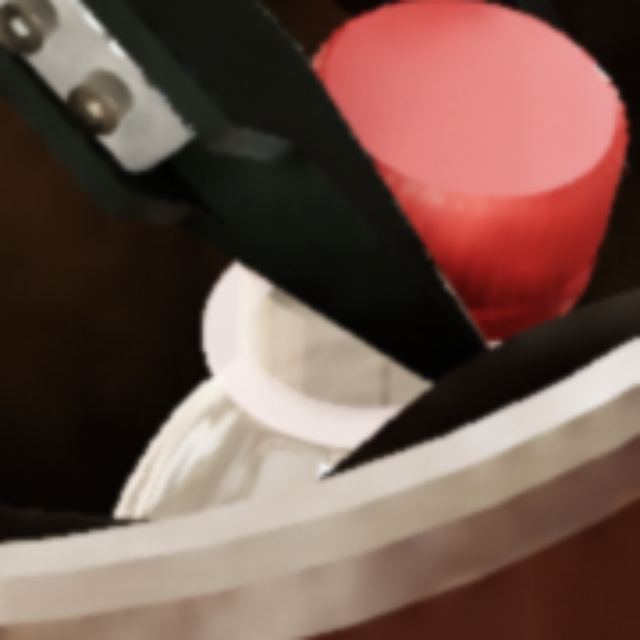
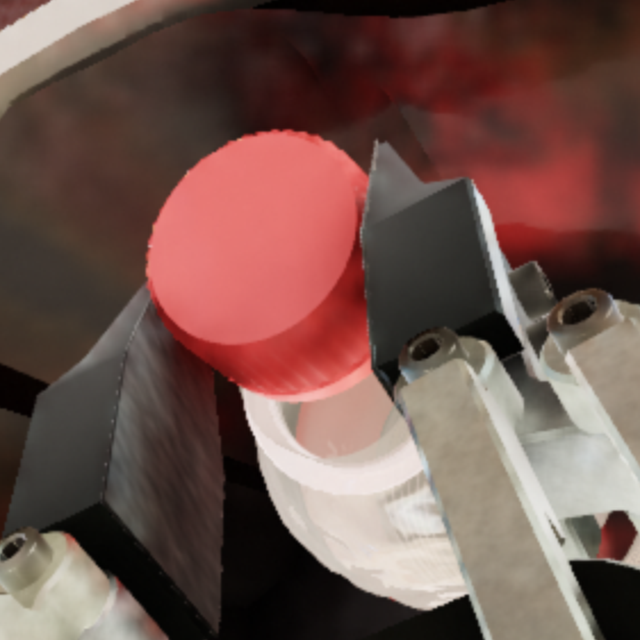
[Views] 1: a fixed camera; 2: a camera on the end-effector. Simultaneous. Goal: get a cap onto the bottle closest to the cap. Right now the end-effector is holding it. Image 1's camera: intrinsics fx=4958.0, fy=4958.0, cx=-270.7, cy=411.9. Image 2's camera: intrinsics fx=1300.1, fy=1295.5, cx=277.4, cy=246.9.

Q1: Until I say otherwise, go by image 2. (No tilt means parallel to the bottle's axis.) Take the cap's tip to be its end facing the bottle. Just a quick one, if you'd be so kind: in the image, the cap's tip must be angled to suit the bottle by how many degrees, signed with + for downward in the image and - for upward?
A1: -8°
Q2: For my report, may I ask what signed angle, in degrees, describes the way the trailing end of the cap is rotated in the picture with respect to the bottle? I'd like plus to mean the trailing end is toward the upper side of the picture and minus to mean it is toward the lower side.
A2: +8°
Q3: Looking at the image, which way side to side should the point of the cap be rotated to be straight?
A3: Left
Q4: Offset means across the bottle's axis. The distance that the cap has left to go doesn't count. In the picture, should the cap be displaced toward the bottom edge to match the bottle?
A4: Yes
